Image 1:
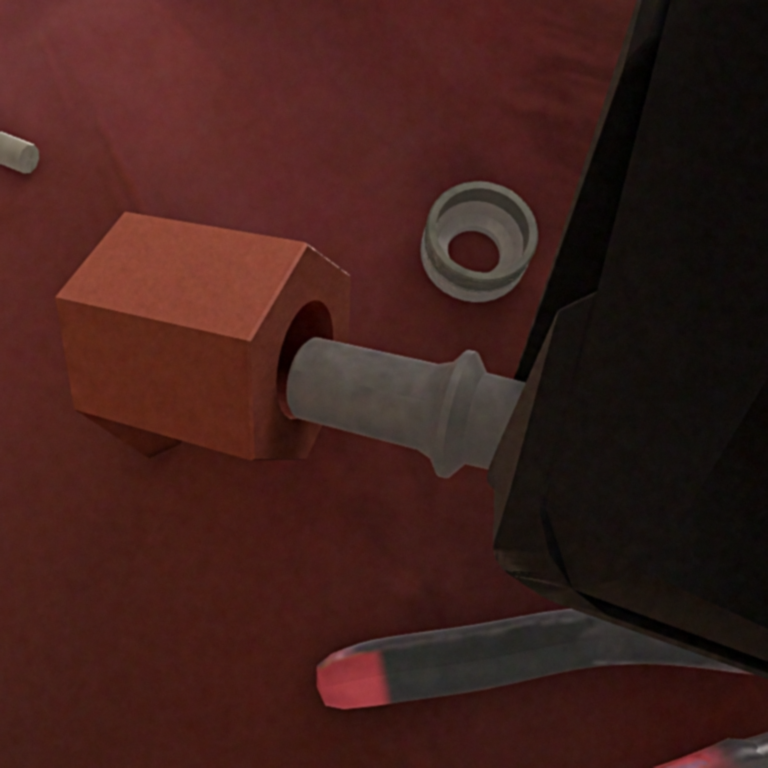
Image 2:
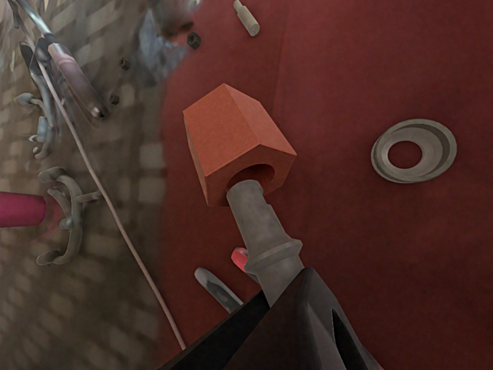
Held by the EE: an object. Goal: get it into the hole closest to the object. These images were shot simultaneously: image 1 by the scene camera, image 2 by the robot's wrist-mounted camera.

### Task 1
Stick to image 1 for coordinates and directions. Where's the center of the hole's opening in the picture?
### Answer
(306, 360)
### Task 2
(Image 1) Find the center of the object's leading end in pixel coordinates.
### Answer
(304, 377)
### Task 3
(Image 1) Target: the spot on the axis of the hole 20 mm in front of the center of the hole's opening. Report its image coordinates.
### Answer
(398, 381)
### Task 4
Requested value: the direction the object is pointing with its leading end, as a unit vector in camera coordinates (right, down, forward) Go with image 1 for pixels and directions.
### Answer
[-0.93, -0.22, 0.30]
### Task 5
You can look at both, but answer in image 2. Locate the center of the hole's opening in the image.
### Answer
(251, 182)
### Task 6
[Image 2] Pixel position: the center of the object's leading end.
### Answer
(242, 189)
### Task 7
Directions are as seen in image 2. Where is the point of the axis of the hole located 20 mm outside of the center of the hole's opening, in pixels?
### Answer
(269, 219)
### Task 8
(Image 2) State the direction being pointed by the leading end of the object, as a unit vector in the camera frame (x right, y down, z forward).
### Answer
[-0.38, -0.79, 0.49]
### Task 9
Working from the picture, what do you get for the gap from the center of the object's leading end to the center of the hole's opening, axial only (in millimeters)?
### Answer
1.9 mm
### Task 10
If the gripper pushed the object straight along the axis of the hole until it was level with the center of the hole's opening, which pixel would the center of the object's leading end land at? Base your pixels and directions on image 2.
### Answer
(241, 186)
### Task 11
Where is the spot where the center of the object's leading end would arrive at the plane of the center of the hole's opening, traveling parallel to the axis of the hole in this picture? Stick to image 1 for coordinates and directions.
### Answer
(295, 375)
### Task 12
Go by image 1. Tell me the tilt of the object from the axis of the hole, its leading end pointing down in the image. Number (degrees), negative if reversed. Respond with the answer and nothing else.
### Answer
0
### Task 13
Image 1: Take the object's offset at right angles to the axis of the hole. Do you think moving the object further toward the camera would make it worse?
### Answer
Yes
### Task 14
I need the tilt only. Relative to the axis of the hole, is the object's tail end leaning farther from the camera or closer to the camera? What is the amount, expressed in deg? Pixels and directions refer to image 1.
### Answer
Farther, 1°
